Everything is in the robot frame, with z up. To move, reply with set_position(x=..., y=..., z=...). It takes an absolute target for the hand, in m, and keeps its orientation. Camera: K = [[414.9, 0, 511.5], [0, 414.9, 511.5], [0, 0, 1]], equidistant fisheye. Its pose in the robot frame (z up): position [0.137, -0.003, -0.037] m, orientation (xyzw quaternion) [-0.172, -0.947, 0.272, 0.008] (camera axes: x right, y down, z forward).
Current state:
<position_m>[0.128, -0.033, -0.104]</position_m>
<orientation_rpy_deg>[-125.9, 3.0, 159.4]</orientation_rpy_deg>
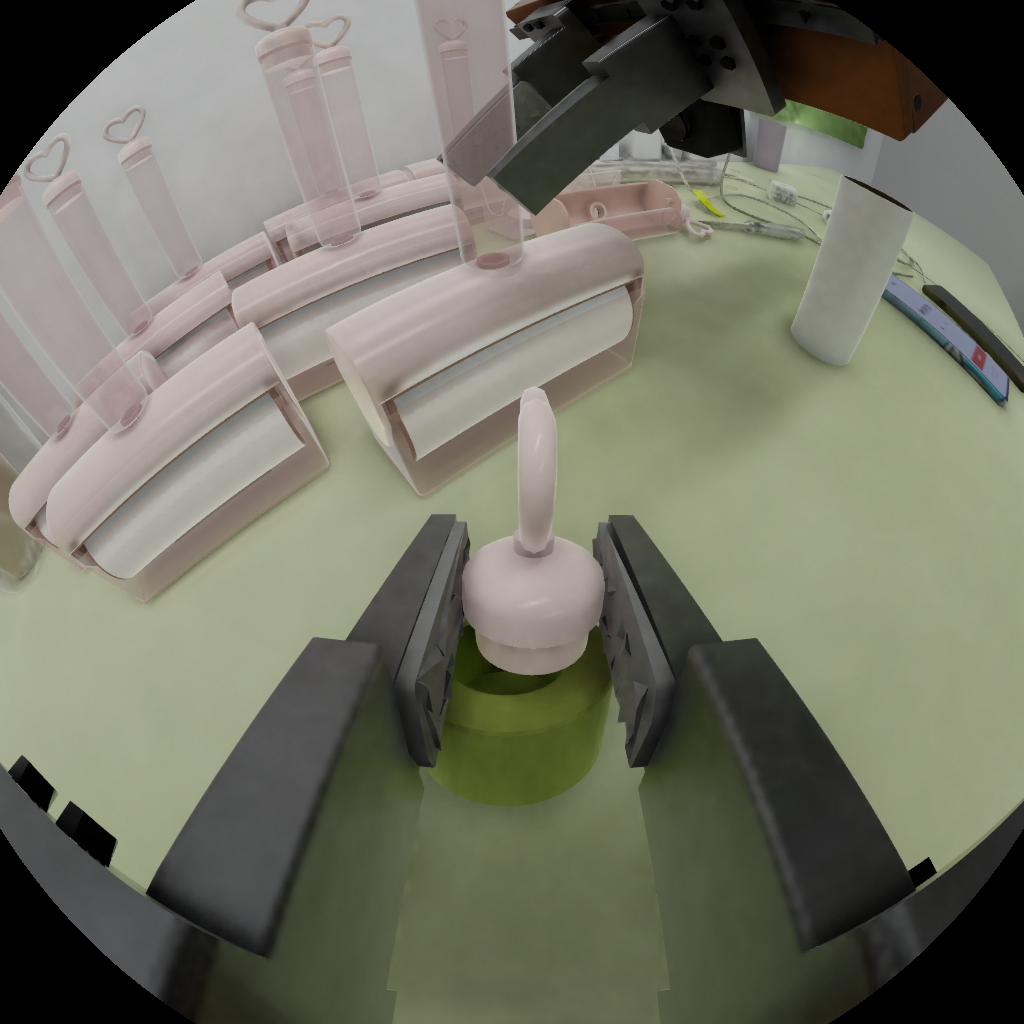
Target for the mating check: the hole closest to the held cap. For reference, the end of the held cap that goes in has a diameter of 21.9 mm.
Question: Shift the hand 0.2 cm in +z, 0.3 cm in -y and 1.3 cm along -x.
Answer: set_position(x=0.115, y=-0.036, z=-0.102)

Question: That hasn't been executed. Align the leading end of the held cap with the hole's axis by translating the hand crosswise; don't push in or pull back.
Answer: set_position(x=0.131, y=-0.037, z=-0.106)

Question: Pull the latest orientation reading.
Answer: [-125.9, 3.0, 159.4]
